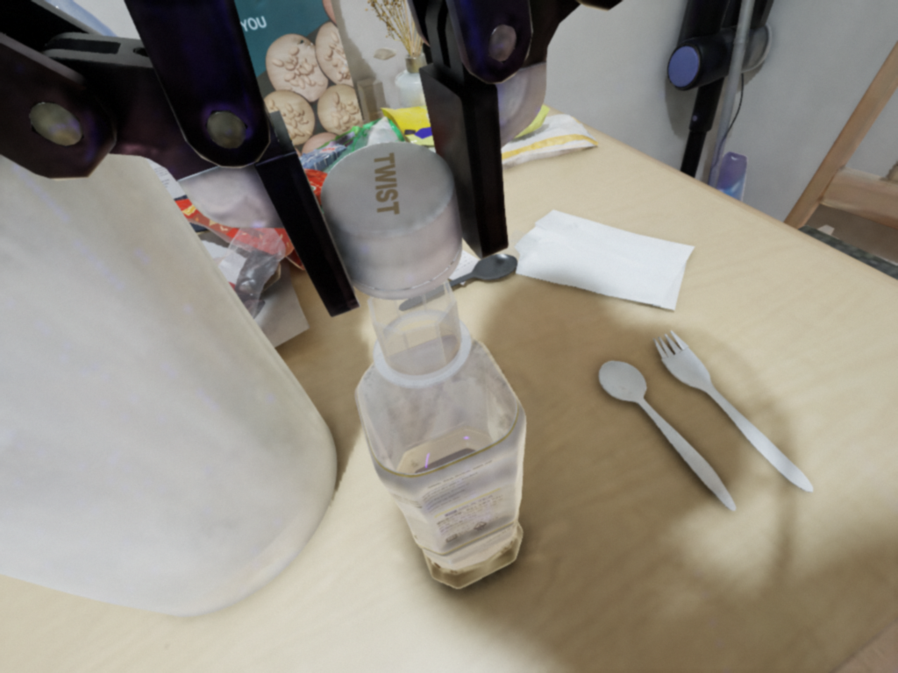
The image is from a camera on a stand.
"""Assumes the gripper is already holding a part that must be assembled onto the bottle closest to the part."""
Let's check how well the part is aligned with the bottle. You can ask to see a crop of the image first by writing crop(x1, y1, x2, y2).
crop(230, 80, 520, 370)
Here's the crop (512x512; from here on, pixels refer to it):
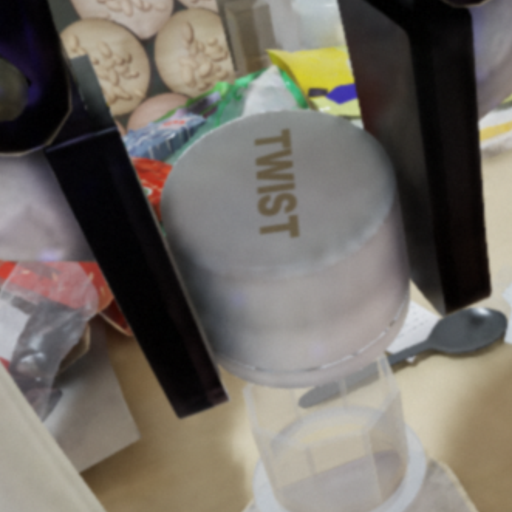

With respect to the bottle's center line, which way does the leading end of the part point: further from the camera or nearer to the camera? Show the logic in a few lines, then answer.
Leading end at (302, 299)
20 mm back along its center line: (276, 192)
If it were straight, that would be at (272, 172)
The difference has a component of 17.0 px nearer to the camera
At about 3.85 px/mm, that's 17.0 / 3.85 = 4.4 mm
Its rear end leans asin(4.4 / 20) = 13° that way, so its leading end points further from the camera
=> Further
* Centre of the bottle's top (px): (319, 389)
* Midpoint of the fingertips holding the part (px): (317, 322)
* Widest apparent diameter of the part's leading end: 217 px
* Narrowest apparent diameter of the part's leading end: 164 px
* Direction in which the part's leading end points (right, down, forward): [0.06, 0.48, 0.87]
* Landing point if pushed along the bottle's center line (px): (323, 388)
